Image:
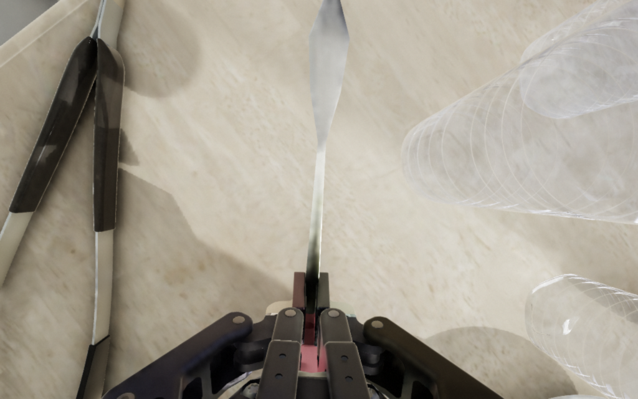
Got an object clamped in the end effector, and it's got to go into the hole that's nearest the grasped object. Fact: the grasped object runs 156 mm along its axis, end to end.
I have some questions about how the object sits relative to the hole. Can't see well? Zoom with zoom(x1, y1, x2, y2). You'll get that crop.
zoom(250, 240, 350, 340)
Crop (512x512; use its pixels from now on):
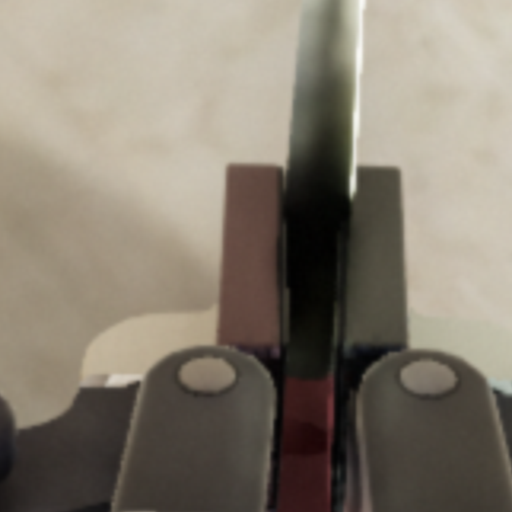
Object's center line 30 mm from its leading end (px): (324, 119)
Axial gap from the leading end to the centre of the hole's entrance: 9.4 mm
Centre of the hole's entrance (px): (282, 436)
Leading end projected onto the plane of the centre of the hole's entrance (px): (300, 447)
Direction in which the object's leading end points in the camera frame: [-0.07, 0.97, 0.23]
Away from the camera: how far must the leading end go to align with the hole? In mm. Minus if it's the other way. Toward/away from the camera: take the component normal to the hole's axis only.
1.6
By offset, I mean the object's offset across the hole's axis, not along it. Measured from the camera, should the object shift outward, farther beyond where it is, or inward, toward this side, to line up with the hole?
Outward
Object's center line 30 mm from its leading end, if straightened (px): (324, 134)
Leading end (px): (306, 377)
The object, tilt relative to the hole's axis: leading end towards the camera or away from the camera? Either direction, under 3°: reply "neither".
Towards
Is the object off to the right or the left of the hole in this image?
The right
